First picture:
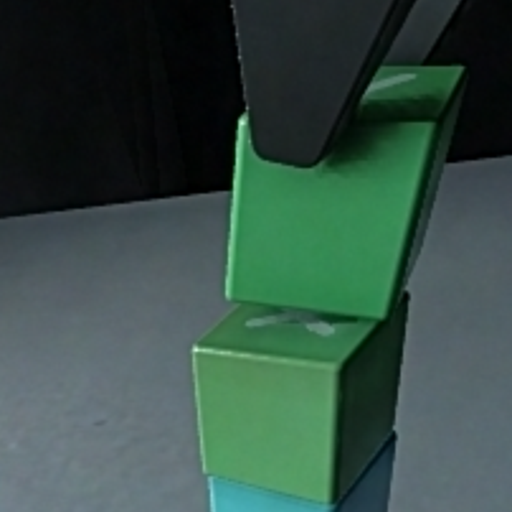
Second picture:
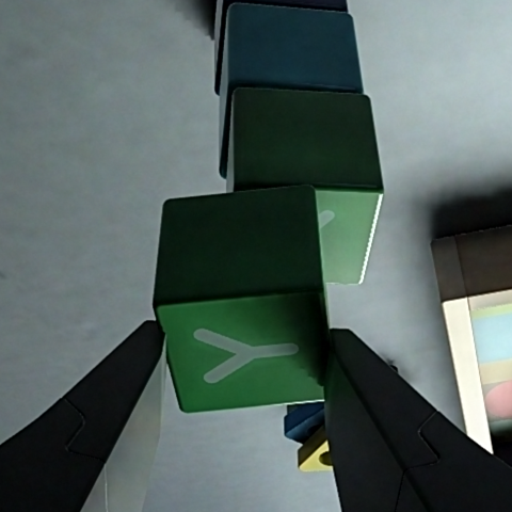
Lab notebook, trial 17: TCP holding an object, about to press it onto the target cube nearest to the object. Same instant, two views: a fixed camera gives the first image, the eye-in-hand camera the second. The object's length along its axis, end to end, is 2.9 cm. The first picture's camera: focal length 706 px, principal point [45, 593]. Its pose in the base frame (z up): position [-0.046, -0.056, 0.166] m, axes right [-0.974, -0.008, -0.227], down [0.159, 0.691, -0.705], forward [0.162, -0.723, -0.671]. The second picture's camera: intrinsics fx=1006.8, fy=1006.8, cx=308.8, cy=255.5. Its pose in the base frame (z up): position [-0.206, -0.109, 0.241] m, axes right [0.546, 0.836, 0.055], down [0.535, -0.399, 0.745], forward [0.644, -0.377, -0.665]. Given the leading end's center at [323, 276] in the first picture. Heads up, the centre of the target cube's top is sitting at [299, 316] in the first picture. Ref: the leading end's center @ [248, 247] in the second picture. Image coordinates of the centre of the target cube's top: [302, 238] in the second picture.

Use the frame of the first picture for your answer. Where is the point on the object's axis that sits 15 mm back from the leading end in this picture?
[339, 189]
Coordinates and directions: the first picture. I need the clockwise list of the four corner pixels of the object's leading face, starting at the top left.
[268, 238], [421, 251], [391, 324], [222, 302]
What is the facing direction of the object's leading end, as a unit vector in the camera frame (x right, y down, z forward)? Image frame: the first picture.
[0.11, 0.67, 0.73]
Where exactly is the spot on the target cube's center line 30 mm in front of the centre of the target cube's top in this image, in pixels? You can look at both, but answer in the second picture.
[311, 360]
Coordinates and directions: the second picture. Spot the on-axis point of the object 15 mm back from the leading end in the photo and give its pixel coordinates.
[248, 299]
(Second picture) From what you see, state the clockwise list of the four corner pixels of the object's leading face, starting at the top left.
[161, 196], [315, 181], [327, 294], [187, 308]
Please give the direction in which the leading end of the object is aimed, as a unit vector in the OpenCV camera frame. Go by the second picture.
[-0.05, -0.65, 0.76]
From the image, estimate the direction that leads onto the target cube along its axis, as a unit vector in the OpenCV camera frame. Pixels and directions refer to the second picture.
[-0.06, -0.74, 0.67]
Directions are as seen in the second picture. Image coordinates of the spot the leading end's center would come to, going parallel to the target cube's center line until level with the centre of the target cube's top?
[247, 238]
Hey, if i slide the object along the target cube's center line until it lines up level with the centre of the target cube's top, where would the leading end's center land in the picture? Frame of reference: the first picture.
[323, 290]
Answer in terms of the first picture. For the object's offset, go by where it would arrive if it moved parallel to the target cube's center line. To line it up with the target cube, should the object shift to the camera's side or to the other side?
the camera's side
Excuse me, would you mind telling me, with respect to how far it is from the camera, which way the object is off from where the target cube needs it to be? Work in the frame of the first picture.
Too far from the camera
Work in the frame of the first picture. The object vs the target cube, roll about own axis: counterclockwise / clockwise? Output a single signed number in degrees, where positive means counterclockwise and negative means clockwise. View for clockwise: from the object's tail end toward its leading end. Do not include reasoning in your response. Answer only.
11
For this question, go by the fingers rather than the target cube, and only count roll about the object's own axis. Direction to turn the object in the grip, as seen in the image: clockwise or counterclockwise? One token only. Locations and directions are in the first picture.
clockwise
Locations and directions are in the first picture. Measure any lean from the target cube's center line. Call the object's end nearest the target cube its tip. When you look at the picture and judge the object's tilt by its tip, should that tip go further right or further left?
The tip should go further right.
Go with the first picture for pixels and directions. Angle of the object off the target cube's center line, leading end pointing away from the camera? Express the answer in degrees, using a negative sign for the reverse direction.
2
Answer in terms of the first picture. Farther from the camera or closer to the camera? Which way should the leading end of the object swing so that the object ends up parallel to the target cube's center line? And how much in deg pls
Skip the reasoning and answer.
2 degrees closer
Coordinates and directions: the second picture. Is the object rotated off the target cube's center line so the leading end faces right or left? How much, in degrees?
0 degrees
